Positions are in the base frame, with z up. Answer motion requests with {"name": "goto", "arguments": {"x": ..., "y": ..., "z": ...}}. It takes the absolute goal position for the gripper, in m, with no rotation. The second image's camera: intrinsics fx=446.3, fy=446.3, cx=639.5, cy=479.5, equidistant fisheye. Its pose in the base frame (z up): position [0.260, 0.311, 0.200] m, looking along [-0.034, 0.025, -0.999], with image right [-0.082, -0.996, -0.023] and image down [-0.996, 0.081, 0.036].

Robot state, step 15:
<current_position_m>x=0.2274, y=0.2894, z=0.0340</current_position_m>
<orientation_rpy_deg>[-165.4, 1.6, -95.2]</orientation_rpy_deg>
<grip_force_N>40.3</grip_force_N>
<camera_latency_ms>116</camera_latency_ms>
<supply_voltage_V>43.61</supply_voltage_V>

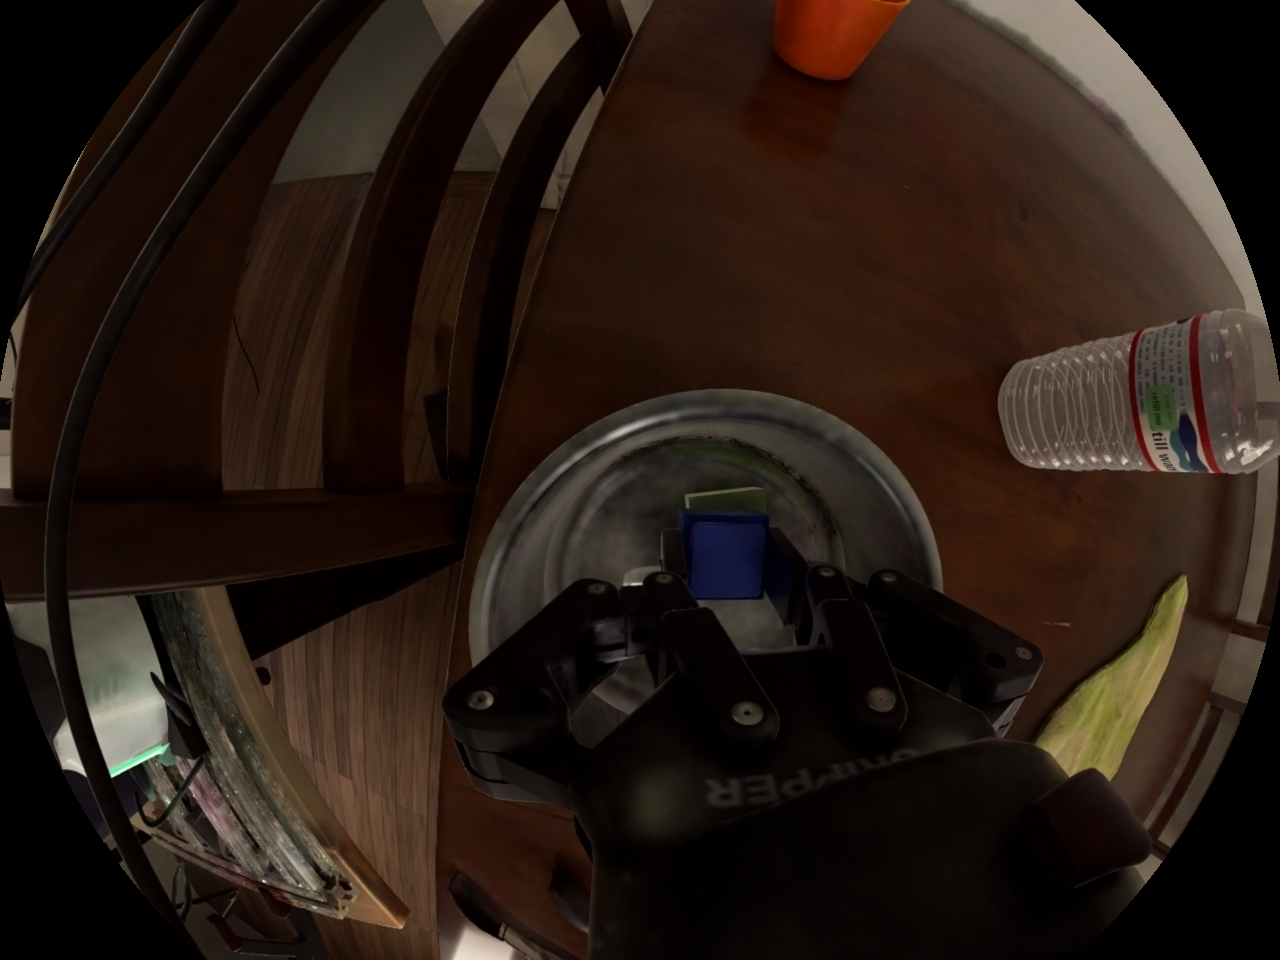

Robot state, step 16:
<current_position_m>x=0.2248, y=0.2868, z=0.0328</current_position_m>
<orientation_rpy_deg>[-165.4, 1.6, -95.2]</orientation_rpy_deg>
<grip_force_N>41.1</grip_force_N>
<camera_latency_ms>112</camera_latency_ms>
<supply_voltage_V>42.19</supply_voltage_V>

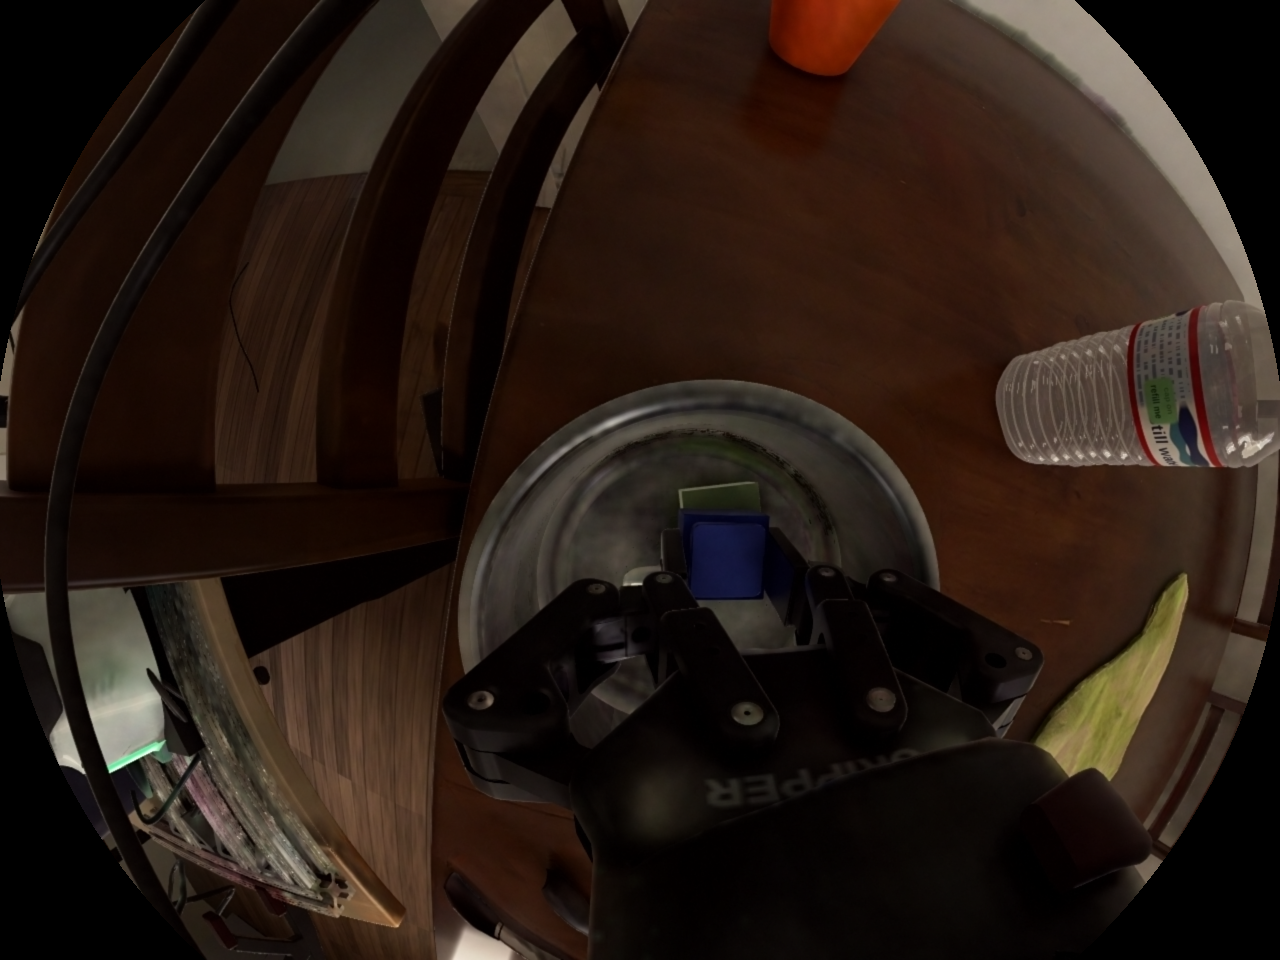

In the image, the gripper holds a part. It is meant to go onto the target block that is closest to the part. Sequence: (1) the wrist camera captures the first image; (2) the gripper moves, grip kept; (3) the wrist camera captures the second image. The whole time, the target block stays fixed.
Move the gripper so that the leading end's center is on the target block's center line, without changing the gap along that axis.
{"name": "goto", "arguments": {"x": 0.2332, "y": 0.2827, "z": 0.0328}}

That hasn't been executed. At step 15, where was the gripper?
x=0.2274, y=0.2894, z=0.0340
